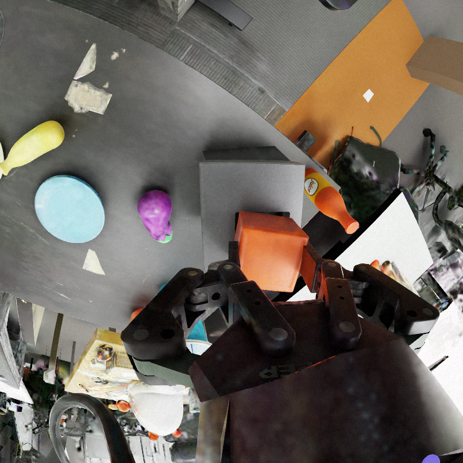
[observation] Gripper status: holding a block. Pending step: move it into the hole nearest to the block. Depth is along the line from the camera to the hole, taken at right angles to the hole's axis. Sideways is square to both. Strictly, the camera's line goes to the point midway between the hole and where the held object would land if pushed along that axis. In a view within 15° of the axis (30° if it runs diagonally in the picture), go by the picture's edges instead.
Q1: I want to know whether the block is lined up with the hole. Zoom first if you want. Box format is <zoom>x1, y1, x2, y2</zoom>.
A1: <zoom>210, 190, 320, 300</zoom>
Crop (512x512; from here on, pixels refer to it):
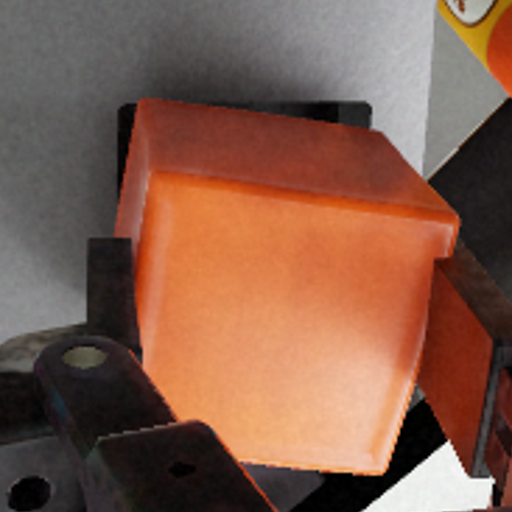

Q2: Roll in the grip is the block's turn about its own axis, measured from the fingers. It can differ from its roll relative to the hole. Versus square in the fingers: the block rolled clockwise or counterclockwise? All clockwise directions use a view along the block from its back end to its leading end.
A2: clockwise

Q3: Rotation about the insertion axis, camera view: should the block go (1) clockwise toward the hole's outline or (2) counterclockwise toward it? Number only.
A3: 2

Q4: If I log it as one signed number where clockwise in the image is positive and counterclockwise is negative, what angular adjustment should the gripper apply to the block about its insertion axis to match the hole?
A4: -9°

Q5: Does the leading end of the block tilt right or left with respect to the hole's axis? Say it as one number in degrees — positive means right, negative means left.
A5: 0
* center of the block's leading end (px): (240, 226)
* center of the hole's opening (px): (242, 221)
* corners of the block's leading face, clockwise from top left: (136, 92), (385, 129), (331, 346), (99, 319)
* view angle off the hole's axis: 22°
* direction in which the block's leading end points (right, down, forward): [-0.01, -0.35, 0.94]
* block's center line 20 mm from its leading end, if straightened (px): (254, 269)
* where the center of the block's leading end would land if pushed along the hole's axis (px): (238, 222)
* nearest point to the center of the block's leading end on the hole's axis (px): (243, 224)
